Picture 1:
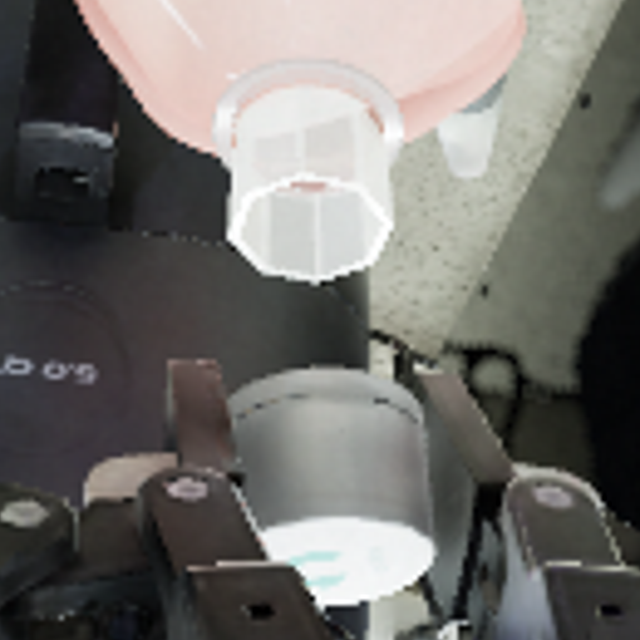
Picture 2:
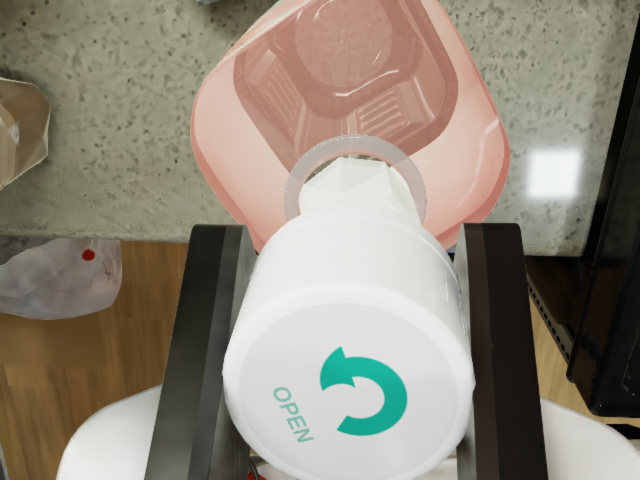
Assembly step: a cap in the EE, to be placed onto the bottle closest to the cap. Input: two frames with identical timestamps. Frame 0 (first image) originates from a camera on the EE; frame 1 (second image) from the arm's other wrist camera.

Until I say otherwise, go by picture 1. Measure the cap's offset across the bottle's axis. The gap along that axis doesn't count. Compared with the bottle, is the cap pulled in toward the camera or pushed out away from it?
Pushed out

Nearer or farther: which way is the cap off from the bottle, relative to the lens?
Farther

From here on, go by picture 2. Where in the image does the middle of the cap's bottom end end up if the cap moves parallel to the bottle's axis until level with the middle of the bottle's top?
[350, 216]

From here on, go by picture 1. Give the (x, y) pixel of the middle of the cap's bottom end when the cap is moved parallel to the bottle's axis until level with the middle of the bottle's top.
[314, 258]

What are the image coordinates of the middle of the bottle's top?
[310, 230]

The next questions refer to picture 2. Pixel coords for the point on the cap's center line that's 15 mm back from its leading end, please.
[349, 359]

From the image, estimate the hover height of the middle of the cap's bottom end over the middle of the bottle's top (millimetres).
32.2

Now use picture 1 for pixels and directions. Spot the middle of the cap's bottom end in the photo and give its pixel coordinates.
[317, 425]

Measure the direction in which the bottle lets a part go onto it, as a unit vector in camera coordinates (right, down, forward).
[0.08, -0.85, 0.53]

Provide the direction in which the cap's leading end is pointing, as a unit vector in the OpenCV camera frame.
[0.01, -0.85, 0.52]

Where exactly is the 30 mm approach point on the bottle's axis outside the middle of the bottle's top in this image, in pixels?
[313, 386]

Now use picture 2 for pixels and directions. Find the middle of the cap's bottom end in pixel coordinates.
[354, 300]

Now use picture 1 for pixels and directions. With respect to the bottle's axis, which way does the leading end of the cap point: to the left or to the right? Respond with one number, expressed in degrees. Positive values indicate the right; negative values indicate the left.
-4

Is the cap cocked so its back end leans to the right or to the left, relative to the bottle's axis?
right

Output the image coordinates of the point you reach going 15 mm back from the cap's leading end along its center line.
[324, 515]

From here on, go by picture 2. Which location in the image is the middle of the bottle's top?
[359, 247]

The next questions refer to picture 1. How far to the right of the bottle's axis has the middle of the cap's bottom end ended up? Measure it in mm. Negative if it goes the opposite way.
0.5
